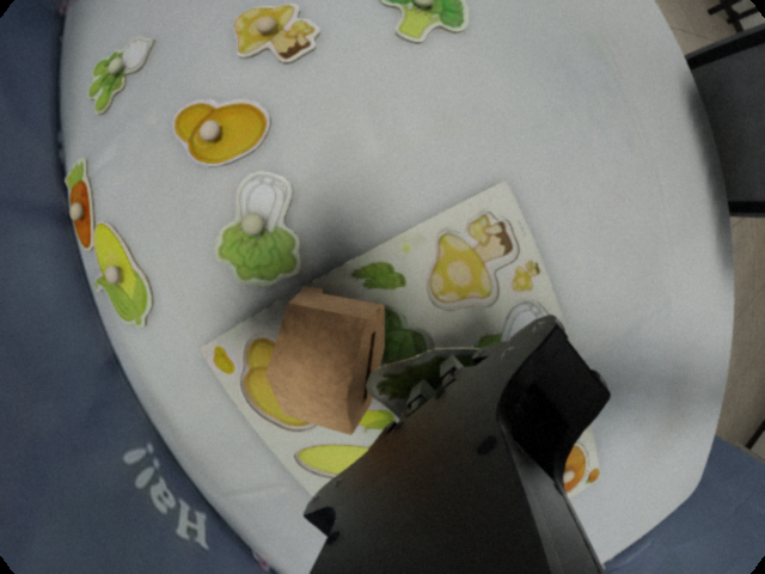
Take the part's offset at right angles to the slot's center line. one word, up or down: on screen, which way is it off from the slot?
down
